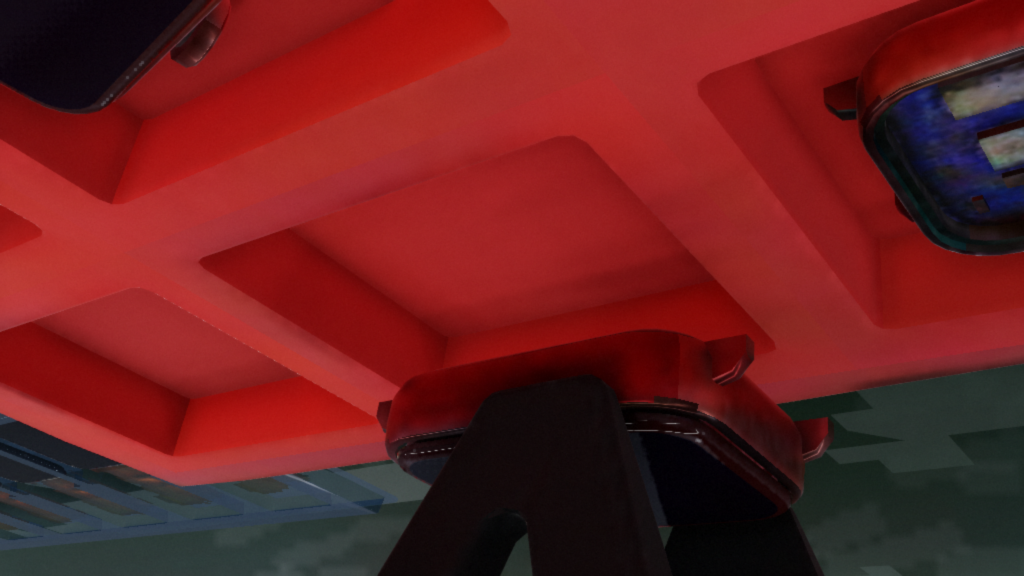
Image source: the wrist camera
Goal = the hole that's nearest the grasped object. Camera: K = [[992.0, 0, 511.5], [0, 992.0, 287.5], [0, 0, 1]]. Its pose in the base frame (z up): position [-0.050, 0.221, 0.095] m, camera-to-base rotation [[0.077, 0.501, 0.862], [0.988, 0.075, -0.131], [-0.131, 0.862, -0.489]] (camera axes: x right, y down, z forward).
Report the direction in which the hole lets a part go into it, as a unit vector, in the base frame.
[0.00, 0.00, -1.00]
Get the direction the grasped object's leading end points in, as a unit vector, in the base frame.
[0.00, -0.01, -1.00]
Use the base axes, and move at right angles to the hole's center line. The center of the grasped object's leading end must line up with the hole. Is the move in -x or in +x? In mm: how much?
+x, 10.9 mm
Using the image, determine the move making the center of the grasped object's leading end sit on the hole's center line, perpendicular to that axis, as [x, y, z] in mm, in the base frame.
[10.9, -17.3, 0.0]
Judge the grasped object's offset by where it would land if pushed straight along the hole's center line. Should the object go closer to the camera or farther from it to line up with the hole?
Farther
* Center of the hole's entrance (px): [486, 308]
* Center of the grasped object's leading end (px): [597, 390]
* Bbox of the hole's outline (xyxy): [188, 131, 784, 411]
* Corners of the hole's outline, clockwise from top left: [188, 263], [575, 131], [784, 353], [434, 411]
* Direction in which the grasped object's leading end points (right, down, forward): [0.12, -0.86, 0.49]
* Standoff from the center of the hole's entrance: 16.1 mm
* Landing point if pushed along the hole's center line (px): [608, 278]
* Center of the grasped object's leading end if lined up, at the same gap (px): [469, 411]
